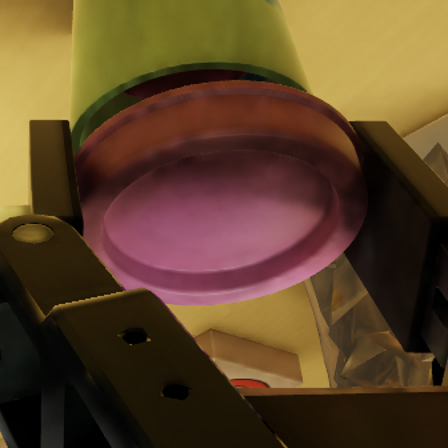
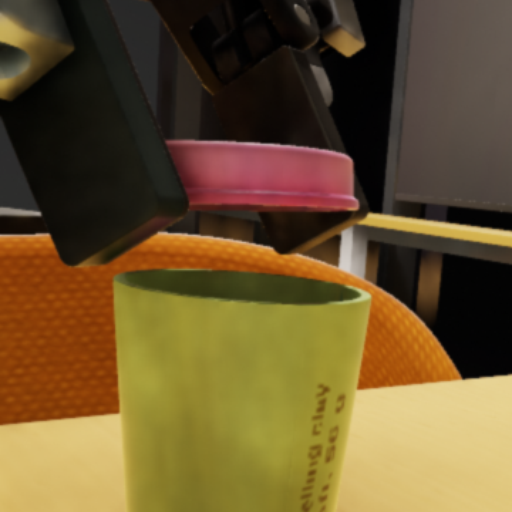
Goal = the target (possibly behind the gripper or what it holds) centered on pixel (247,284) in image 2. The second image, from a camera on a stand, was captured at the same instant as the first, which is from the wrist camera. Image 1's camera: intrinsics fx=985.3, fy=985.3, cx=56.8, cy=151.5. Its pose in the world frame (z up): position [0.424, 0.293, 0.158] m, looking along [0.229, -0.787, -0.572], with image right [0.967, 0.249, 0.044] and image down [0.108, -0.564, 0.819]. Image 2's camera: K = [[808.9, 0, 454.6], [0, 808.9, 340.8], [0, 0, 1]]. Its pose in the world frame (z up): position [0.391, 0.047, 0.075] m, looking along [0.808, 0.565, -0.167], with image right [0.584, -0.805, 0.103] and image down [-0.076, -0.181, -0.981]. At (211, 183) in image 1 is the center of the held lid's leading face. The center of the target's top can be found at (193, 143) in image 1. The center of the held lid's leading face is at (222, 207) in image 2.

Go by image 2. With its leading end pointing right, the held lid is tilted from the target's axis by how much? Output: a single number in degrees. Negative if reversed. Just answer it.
5
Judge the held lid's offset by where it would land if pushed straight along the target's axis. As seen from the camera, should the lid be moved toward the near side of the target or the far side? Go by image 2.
near
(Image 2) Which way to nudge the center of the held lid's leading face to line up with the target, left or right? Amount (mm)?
5.1 mm right
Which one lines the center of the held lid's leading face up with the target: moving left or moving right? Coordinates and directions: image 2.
Right
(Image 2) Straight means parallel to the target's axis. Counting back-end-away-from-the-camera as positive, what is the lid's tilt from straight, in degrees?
3 degrees
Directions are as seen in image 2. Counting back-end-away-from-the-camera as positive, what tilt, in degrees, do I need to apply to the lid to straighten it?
-3 degrees
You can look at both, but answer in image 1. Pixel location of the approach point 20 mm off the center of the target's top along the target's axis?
(208, 240)
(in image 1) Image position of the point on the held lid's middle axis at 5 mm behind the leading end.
(215, 207)
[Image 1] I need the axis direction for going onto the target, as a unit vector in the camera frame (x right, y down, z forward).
[-0.04, -0.82, 0.57]
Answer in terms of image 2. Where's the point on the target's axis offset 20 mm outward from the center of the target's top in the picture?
(254, 172)
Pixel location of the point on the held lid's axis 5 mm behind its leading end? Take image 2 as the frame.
(222, 179)
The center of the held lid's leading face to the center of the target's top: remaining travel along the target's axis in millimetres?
13.1 mm
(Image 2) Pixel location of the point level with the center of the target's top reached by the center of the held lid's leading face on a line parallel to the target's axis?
(219, 279)
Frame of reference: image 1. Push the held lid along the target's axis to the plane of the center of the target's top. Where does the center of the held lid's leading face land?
(201, 120)
